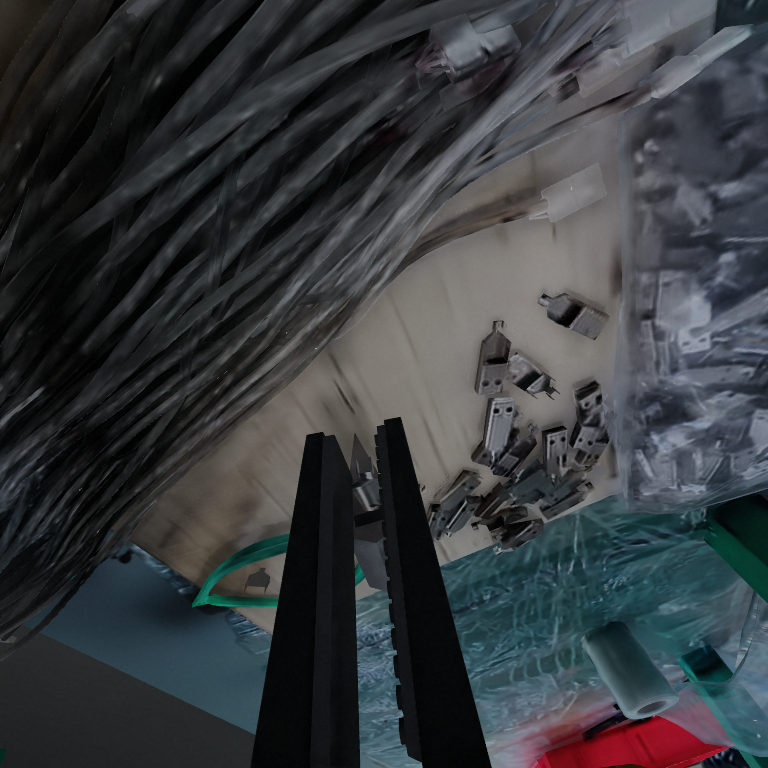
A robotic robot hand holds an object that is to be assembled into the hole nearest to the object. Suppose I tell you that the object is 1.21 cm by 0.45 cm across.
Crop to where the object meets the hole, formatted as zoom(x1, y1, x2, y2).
zoom(300, 360, 520, 580)
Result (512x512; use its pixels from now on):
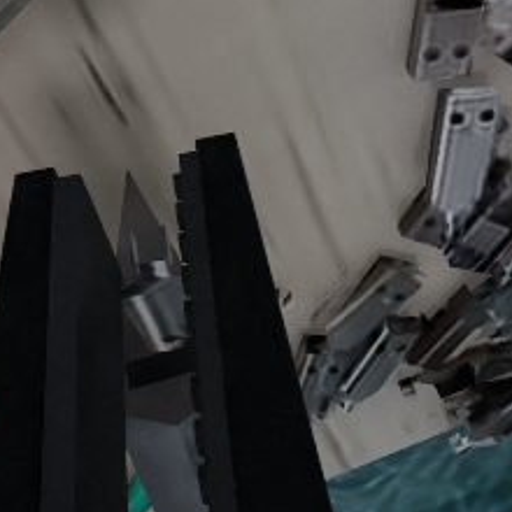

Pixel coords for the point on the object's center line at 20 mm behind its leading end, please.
(168, 286)

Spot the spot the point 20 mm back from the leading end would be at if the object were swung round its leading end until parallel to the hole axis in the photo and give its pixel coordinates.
(161, 240)

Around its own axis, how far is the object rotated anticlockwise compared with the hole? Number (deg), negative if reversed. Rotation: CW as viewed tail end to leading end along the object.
-6

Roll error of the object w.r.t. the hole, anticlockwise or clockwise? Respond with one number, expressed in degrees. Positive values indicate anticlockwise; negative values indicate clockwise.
-6

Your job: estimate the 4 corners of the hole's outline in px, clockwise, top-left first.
(125, 363), (200, 340), (207, 367), (129, 390)

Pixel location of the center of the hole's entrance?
(165, 365)

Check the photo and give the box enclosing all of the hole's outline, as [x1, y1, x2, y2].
[125, 340, 207, 390]

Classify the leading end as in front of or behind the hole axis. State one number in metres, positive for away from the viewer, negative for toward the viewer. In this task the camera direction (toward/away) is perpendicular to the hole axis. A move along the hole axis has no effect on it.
-0.0048

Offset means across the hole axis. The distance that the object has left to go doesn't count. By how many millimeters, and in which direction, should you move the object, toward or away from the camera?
4.8 mm away from the camera

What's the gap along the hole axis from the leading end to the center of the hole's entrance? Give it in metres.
0.0117 m

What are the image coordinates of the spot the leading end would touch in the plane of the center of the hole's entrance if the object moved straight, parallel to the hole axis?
(205, 376)

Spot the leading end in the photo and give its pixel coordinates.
(190, 330)

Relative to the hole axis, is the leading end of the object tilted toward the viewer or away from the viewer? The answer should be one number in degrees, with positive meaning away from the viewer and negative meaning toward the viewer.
20

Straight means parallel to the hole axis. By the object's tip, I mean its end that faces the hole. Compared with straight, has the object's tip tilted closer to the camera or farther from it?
Farther from the camera.

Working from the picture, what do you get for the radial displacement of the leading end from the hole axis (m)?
0.0071

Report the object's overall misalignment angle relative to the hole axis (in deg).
21
